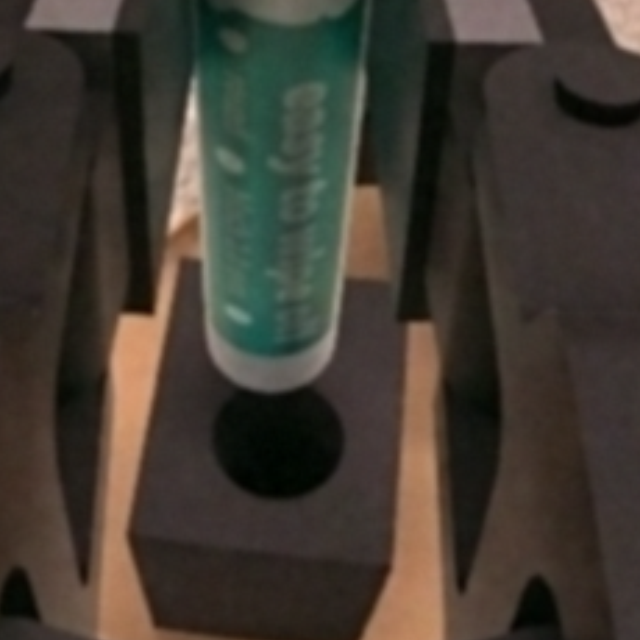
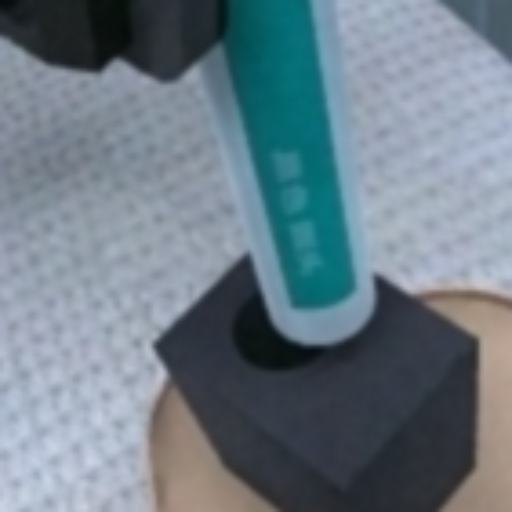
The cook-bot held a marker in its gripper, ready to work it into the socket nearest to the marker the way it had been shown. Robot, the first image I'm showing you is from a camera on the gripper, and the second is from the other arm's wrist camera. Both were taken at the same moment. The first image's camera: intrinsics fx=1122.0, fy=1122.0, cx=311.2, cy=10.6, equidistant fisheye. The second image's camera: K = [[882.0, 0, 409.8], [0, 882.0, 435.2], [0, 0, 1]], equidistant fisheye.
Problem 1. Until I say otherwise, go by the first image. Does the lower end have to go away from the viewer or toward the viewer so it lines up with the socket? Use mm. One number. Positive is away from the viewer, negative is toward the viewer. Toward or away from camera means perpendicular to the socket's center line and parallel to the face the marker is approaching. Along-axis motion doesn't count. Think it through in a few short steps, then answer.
The first image: lower end at (271, 336), socket at (278, 438)
The second image: lower end at (322, 301), socket at (283, 325)
Let g be the gap along the axis, d the offset away from the first image's camera, and s the offset to the right in the first image
s ≈ -1.8 mm
In the first image it looks 13.3 mm out along the axis: 0.39 g + 0.92 d + 0.01 s = 13.3
In the second image it looks 1.6 mm out along the axis: 0.57 g - 0.68 d - 0.47 s = 1.6
Solving: g = 12.3 mm, d = 9.2 mm
=> -9.2

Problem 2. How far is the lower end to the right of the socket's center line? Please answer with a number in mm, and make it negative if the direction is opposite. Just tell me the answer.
-1.8
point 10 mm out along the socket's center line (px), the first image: (280, 408)
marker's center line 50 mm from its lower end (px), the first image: (278, 84)
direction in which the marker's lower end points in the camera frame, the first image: [-0.04, 0.71, 0.70]
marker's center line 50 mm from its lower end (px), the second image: (267, 50)
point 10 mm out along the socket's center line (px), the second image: (272, 292)
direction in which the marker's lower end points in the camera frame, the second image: [0.04, 0.44, 0.90]
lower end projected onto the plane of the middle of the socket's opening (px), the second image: (332, 343)
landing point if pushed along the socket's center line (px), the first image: (268, 377)
